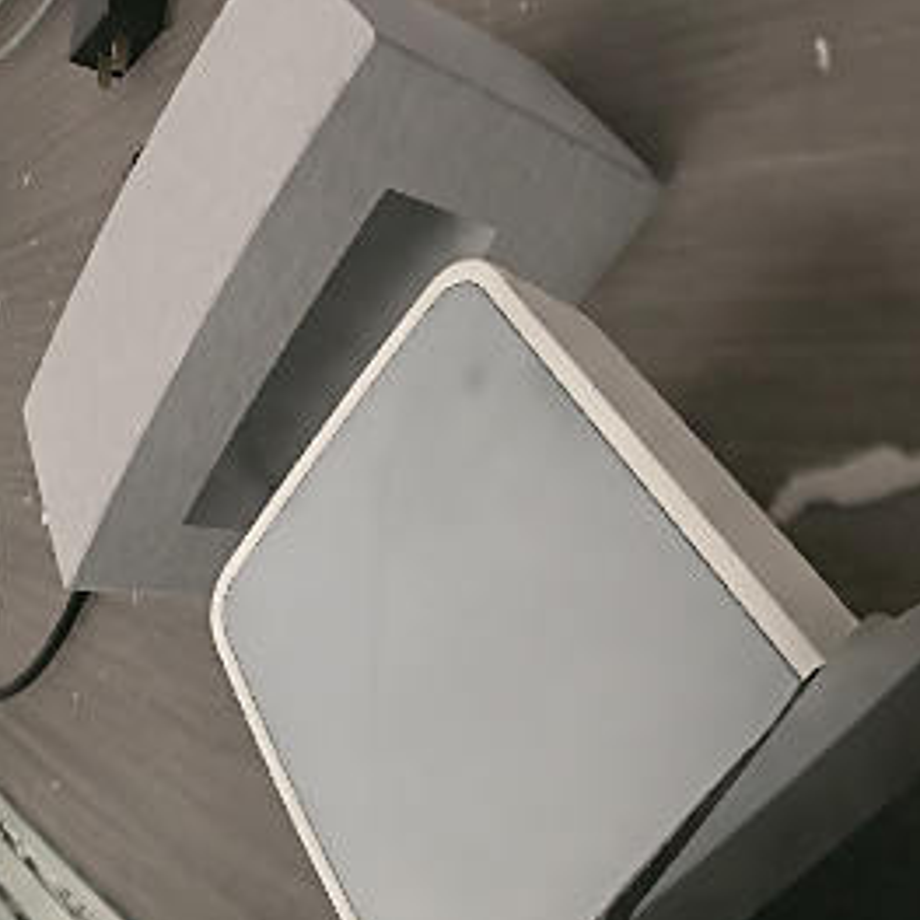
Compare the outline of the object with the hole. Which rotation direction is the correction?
Counterclockwise
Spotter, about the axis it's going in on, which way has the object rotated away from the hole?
Clockwise
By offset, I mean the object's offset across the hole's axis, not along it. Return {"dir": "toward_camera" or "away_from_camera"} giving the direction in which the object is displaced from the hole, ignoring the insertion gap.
{"dir": "toward_camera"}
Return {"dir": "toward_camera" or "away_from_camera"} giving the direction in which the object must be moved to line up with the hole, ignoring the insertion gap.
{"dir": "away_from_camera"}
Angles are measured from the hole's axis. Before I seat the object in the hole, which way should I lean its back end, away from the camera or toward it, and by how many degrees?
Away from the camera, by 3 degrees.
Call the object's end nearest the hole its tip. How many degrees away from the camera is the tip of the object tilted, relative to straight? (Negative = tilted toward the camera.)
3°
